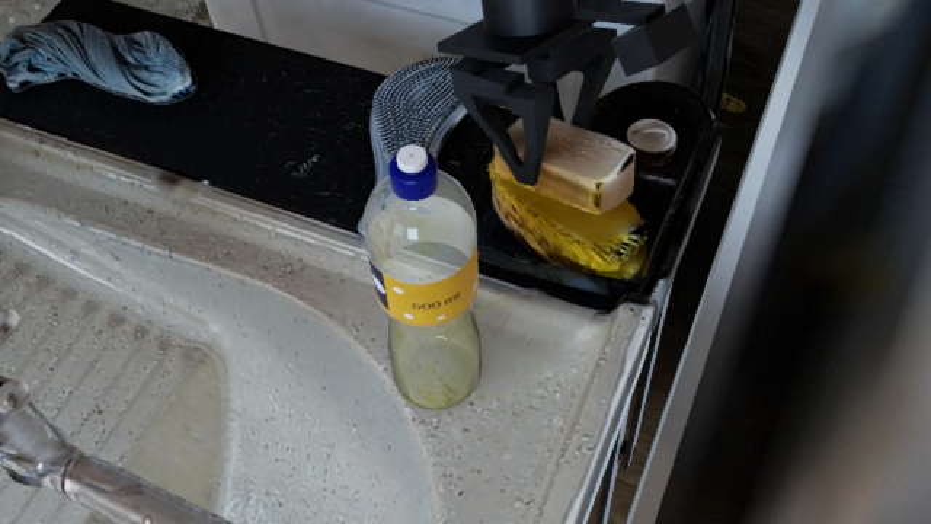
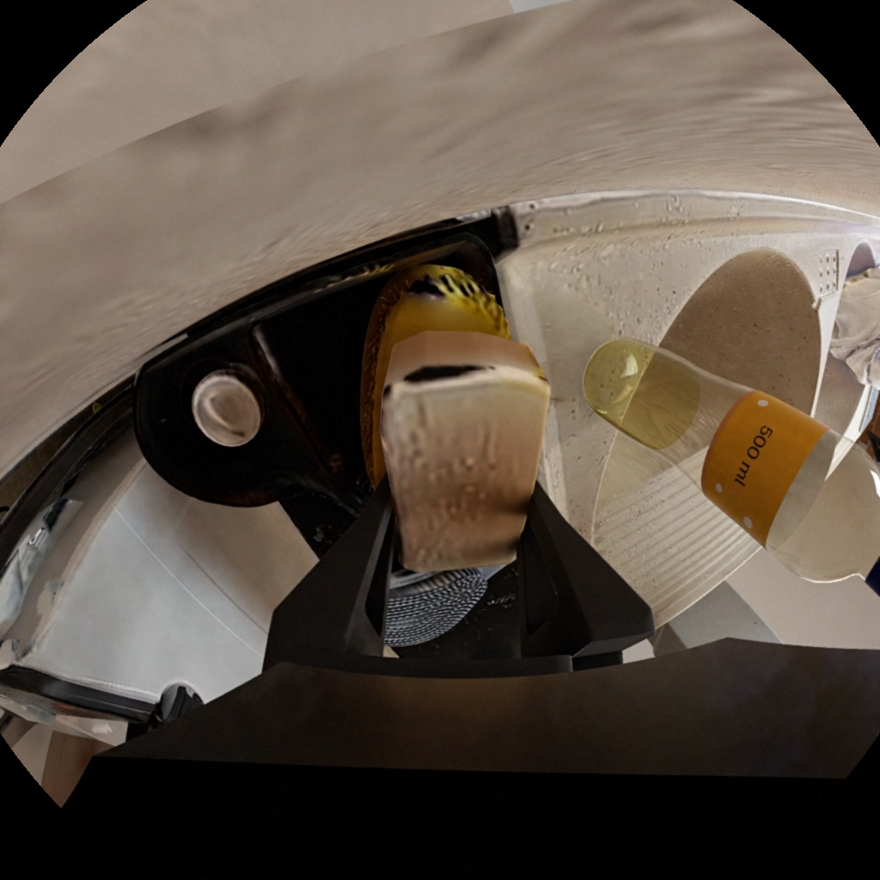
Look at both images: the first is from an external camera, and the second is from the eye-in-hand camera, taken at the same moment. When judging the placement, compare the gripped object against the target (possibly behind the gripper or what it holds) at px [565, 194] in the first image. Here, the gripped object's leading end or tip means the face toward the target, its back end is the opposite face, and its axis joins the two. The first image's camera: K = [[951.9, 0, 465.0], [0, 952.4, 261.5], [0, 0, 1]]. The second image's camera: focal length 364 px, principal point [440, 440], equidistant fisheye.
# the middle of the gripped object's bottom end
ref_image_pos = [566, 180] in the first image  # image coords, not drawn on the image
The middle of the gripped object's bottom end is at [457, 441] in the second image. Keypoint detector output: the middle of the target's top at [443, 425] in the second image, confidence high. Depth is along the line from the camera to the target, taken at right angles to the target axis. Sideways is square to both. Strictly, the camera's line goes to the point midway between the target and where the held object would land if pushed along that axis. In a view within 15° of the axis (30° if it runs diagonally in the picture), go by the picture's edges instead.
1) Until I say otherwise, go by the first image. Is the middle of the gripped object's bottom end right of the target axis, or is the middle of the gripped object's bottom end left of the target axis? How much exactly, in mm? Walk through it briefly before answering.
Leading end at [566, 180], target at [565, 194]
Gap along the axis ≈ 16.8 mm
Pushed straight on, it lands at [565, 195]
Its miss has a component of 0.1 px right
Scale that way ≈ 1.48 px/mm
Offset = 0.1 / 1.48 = 0.1 mm
Answer: Right, 0.1 mm

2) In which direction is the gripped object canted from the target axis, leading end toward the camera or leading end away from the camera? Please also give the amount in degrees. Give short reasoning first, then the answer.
If it were straight, the gripped object would be seen about 40° from end-on
It's seen about 58° from end-on
Its back end leans 58 - 40 = 18° away from the camera, so its leading end points toward the camera
Answer: Toward, 18°

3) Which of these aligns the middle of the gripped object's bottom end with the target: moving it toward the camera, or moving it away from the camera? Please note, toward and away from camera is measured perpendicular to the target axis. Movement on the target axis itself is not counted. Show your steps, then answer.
The first image: leading end at [566, 180], target at [565, 194]
The second image: leading end at [457, 441], target at [443, 425]
Let g be the gap along the axis, d the offset away from the first image's camera, and s the offset to the right in the first image
s ≈ 0.1 mm
In the first image it looks 9.5 mm out along the axis: 0.63 g + 0.78 d = 9.5
In the second image it looks 1.3 mm across the axis (right is positive): -0.99 d - 0.1 s = 1.3
Solving: g = 16.7 mm, d = -1.3 mm
Answer: Away
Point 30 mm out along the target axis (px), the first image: [566, 165]
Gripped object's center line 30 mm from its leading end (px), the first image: [566, 140]
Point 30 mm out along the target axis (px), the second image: [464, 460]
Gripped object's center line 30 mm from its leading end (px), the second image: [459, 500]
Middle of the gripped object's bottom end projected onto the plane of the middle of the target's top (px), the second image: [446, 423]
